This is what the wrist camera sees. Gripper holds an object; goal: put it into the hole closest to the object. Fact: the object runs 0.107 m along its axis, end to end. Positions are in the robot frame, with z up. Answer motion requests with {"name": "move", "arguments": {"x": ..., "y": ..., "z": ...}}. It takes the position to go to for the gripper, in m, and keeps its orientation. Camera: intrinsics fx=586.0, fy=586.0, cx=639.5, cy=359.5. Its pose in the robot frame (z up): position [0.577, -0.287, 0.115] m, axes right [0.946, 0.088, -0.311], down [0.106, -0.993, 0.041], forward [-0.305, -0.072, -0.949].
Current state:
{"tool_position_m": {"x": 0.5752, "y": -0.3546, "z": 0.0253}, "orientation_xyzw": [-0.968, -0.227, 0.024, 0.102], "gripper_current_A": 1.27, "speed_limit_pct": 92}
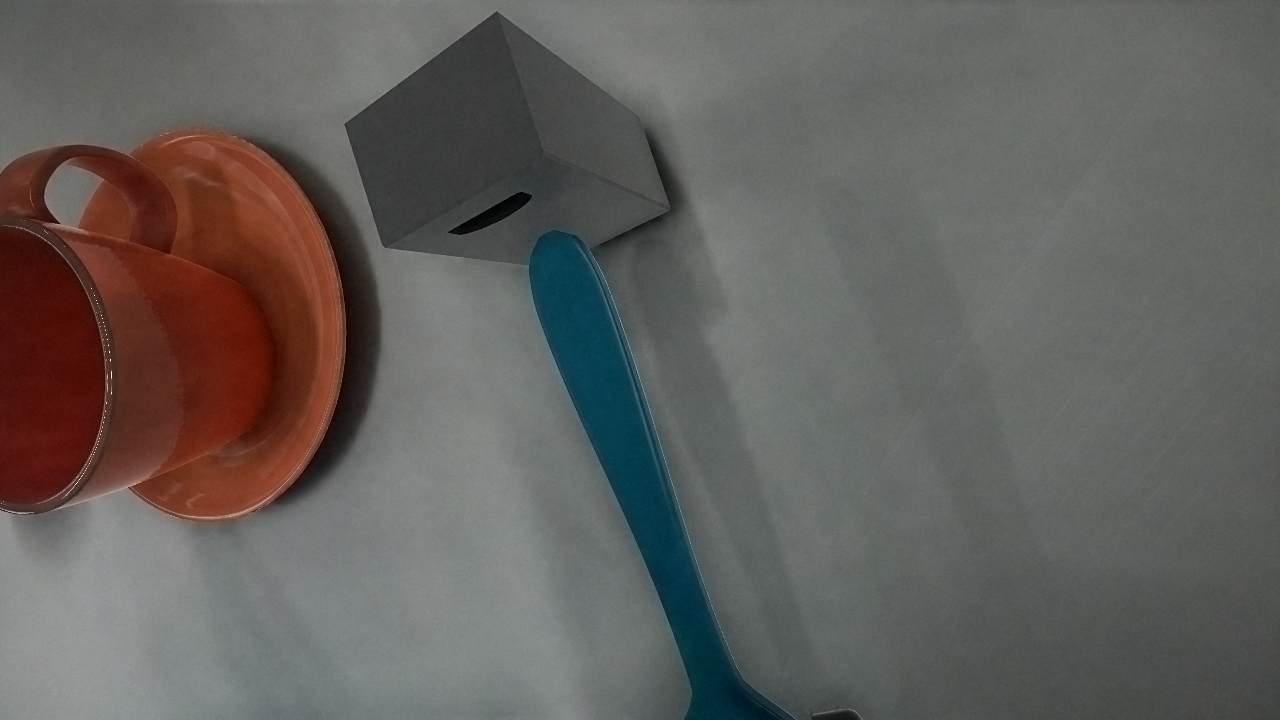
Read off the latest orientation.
[-0.968, -0.227, 0.024, 0.102]

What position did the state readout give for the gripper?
{"x": 0.5752, "y": -0.3546, "z": 0.0253}

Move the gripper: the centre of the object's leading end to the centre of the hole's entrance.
{"name": "move", "arguments": {"x": 0.5688, "y": -0.3529, "z": 0.0311}}

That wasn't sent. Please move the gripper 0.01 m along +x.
{"name": "move", "arguments": {"x": 0.5852, "y": -0.3546, "z": 0.0253}}
